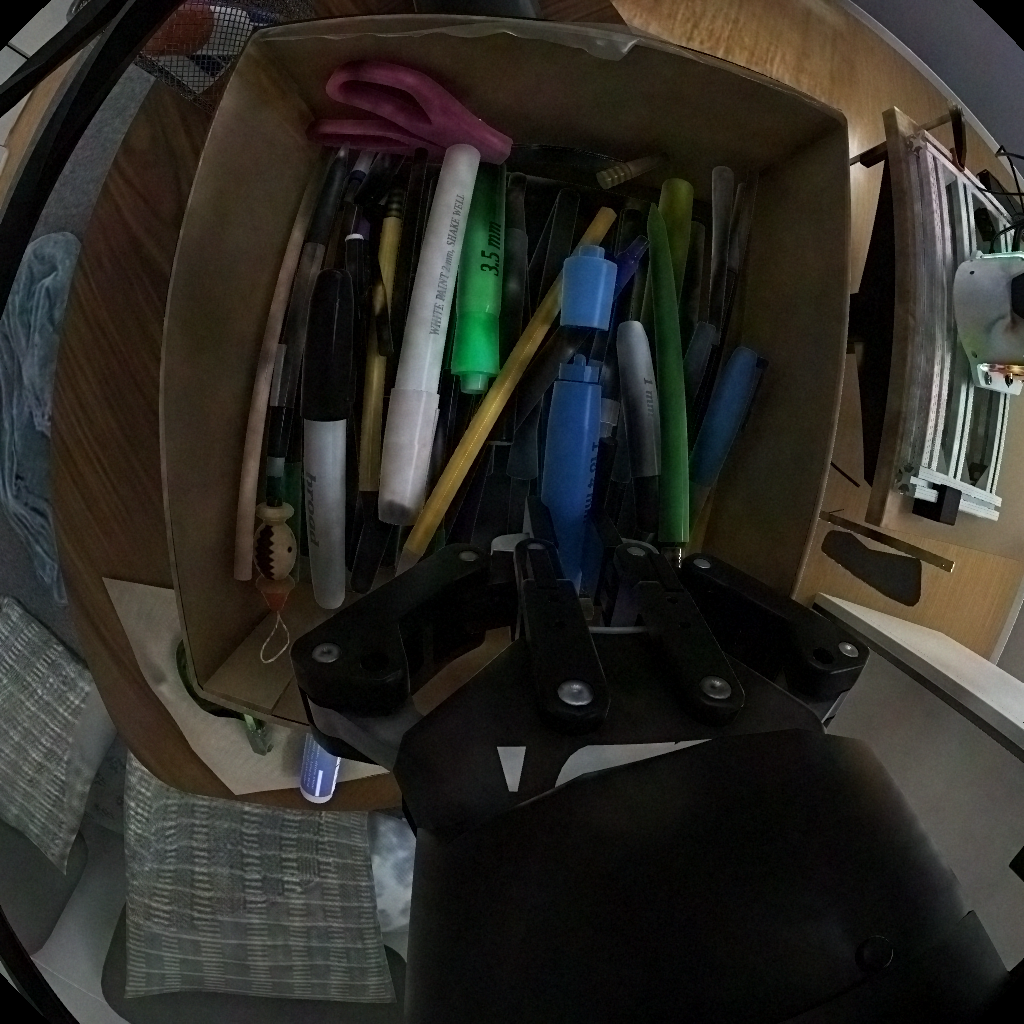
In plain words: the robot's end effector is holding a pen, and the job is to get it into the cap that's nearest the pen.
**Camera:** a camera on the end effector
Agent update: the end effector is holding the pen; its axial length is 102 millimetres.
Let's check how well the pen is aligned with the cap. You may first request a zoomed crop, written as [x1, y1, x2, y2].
[490, 310, 740, 560]
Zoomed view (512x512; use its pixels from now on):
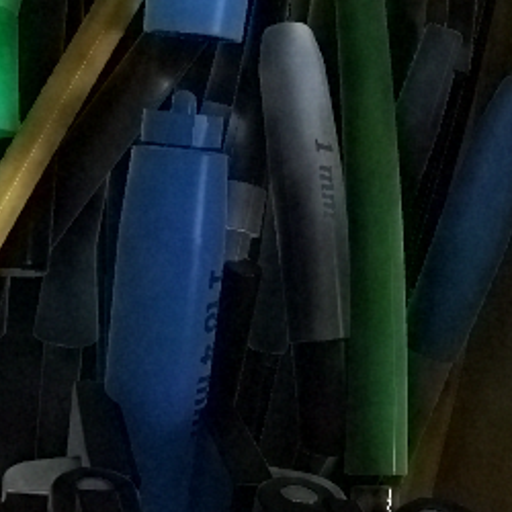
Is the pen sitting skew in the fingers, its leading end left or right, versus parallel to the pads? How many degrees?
0 deg
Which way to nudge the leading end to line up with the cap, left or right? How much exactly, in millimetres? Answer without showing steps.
Right, 0.2 mm
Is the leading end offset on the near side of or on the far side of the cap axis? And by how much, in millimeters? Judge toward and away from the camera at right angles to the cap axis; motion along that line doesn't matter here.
Can't tell exactly from this view: somewhere between 13.0 mm to the near side and 8.0 mm to the far side. A closer look or another angle would help.
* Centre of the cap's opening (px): (192, 36)
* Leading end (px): (185, 90)
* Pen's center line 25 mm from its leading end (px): (171, 242)
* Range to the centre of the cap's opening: 16.0 cm
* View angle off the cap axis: 86 deg
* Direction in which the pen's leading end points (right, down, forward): [0.07, -0.95, -0.32]
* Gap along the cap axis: 9.0 mm
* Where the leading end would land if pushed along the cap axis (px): (191, 35)
